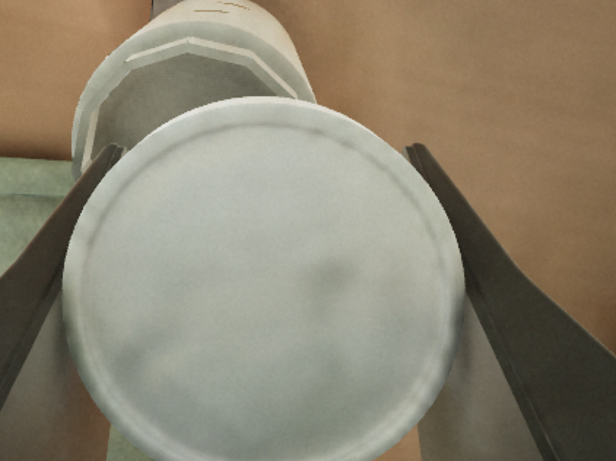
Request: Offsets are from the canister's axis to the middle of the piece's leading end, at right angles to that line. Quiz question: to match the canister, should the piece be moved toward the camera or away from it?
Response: Toward it
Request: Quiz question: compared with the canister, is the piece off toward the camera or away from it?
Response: Away from it
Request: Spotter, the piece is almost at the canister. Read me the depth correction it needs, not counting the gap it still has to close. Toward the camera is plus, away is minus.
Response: +4 mm
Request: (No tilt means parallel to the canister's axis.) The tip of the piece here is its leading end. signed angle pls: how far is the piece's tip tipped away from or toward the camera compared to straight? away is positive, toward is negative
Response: +6°
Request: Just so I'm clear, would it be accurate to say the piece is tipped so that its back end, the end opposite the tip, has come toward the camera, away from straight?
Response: Yes
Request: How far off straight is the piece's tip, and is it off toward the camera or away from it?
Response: 6°, away from the camera
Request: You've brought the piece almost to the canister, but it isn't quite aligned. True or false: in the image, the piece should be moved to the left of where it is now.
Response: True
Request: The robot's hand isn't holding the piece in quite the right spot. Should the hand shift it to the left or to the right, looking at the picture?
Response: It should shift it to the left.
